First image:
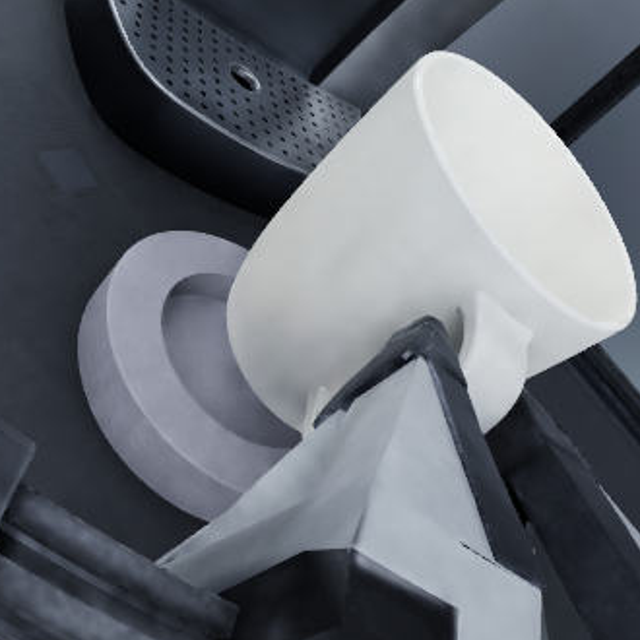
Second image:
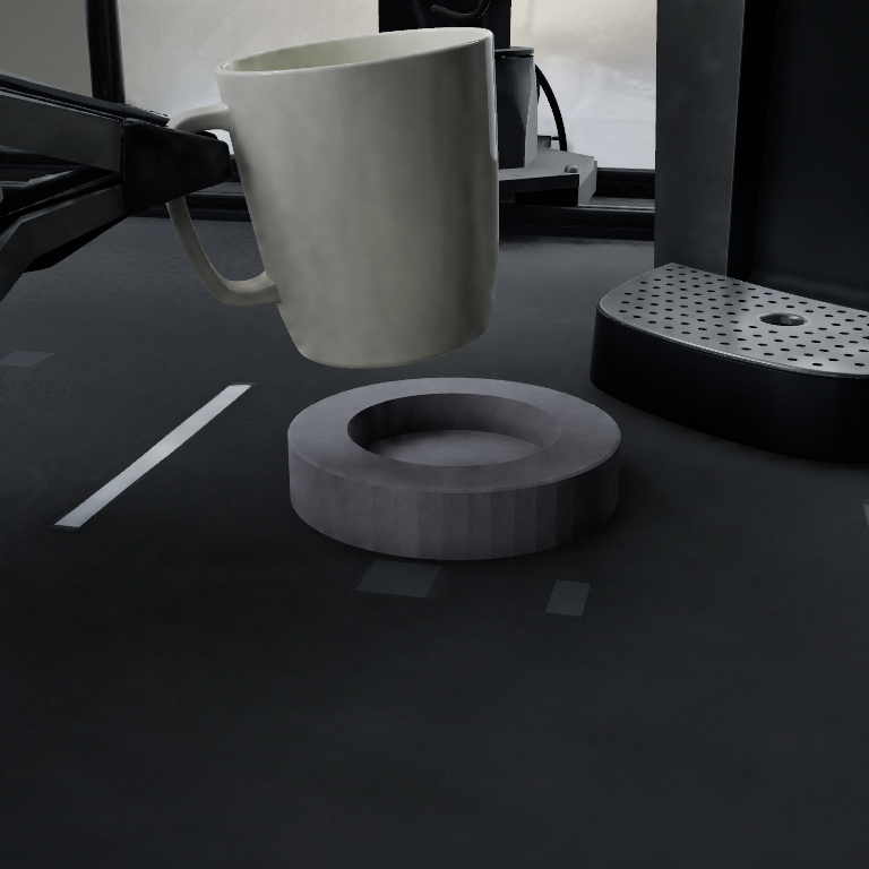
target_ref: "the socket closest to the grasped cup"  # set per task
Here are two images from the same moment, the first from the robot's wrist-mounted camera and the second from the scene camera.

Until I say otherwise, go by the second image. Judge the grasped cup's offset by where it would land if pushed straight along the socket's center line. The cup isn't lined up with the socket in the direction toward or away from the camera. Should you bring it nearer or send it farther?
Farther
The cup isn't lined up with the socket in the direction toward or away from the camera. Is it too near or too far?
Too near
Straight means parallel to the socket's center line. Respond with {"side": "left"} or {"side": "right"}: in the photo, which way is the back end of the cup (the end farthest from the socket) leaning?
{"side": "left"}
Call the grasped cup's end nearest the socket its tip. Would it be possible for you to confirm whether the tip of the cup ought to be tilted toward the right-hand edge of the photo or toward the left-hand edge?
It ought to be tilted toward the left-hand edge.
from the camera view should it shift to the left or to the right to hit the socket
to the right
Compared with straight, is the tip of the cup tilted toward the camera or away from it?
The tip is tilted 3° away from the camera.
